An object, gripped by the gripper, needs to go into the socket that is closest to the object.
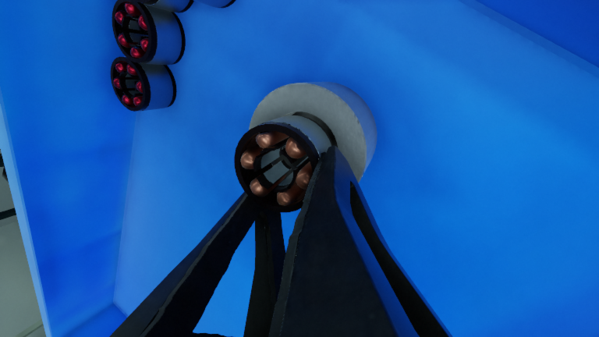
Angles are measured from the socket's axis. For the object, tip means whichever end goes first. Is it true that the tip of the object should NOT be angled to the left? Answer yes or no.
yes

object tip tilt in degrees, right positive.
-4
